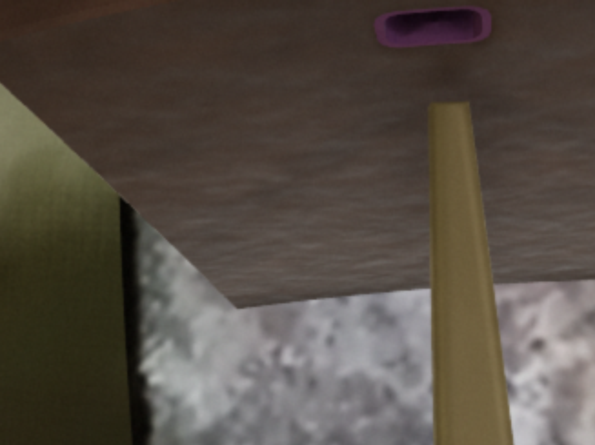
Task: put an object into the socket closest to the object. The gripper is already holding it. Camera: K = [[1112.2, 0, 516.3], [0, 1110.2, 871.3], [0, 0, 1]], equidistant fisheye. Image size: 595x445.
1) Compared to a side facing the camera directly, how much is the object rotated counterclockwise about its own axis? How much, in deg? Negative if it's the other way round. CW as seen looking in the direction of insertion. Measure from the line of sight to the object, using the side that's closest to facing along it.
-10
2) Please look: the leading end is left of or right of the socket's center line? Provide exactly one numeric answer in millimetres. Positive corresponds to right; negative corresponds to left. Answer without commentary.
0.6
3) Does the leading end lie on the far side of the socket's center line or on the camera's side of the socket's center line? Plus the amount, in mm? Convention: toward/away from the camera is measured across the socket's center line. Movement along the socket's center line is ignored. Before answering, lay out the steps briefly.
Leading end at [448, 104], socket at [433, 27]
Gap along the axis ≈ 1.8 mm
Pushed straight in, it lands at [447, 81]
Its miss has a component of 54.6 px away from the camera
Scale that way ≈ 6.93 px/mm
Offset = 54.6 / 6.93 = 7.9 mm
Final answer: Far side, 7.9 mm
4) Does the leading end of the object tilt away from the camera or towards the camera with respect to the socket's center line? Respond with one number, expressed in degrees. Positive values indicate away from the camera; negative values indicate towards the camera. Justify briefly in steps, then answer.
If it were straight, the object would be seen about 65° from end-on
It's seen about 74° from end-on
Its rear end leans 74 - 65 = 9° away from the camera, so its leading end points towards the camera
Final answer: -9
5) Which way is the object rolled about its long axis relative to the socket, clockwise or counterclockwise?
Clockwise
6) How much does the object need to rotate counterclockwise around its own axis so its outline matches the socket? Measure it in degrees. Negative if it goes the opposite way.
11
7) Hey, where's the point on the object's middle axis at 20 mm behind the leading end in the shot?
[470, 400]
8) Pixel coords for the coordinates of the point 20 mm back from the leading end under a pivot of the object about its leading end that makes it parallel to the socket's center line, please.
[466, 397]
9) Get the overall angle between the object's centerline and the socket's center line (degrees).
9°
